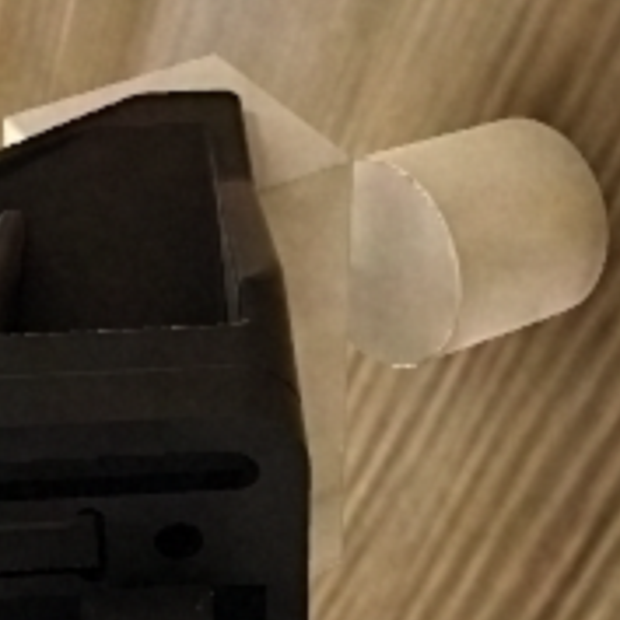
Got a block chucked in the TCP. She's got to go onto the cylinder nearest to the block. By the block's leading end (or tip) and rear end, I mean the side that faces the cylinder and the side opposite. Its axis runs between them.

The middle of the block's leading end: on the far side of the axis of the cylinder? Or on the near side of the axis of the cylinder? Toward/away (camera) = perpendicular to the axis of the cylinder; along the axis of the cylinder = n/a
near side
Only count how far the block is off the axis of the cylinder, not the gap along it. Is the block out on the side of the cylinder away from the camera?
No
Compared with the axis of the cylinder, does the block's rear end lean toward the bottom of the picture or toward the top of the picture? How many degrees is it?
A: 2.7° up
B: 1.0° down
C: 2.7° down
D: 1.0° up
C
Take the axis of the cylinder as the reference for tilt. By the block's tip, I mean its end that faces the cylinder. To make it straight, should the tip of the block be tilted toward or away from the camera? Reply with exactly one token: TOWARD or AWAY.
AWAY
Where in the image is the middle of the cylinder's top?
(378,264)
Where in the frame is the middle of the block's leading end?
(281,317)
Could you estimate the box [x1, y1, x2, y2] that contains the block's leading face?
[215, 51, 354, 564]
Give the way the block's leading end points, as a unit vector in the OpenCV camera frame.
[0.84, -0.32, 0.44]
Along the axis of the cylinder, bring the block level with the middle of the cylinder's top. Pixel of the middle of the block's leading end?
(395,279)
